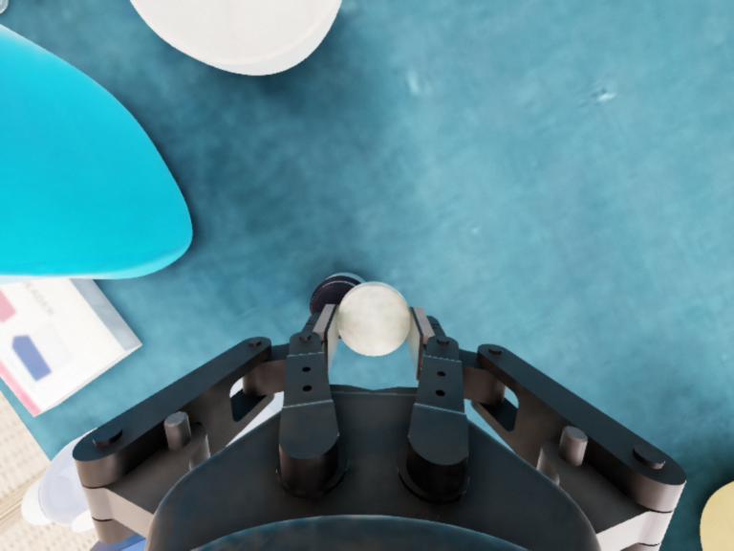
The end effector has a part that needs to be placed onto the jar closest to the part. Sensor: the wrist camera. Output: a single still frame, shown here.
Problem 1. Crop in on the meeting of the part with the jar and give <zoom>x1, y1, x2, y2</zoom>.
<zoom>280, 180, 500, 400</zoom>
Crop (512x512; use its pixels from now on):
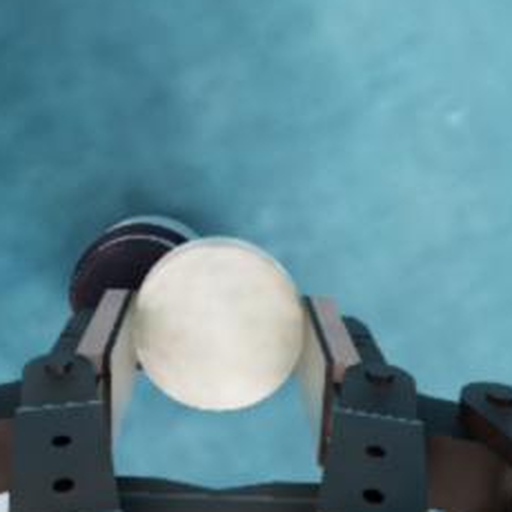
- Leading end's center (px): [218, 316]
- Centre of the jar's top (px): [137, 306]
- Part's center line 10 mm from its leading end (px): [217, 330]
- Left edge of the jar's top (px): [69, 306]
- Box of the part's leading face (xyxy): [137, 236, 299, 391]
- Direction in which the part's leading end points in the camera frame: [0.03, -0.19, 0.98]
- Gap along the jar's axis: 5.4 mm
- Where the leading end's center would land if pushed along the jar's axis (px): [218, 310]
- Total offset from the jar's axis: 20.5 mm
